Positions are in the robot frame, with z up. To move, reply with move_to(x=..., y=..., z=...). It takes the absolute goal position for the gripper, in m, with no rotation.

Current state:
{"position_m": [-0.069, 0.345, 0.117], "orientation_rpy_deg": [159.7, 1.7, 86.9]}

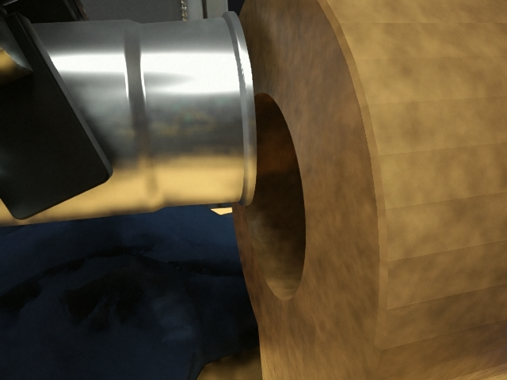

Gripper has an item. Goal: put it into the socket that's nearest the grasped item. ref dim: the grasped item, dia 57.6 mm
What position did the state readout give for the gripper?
[-0.069, 0.345, 0.117]
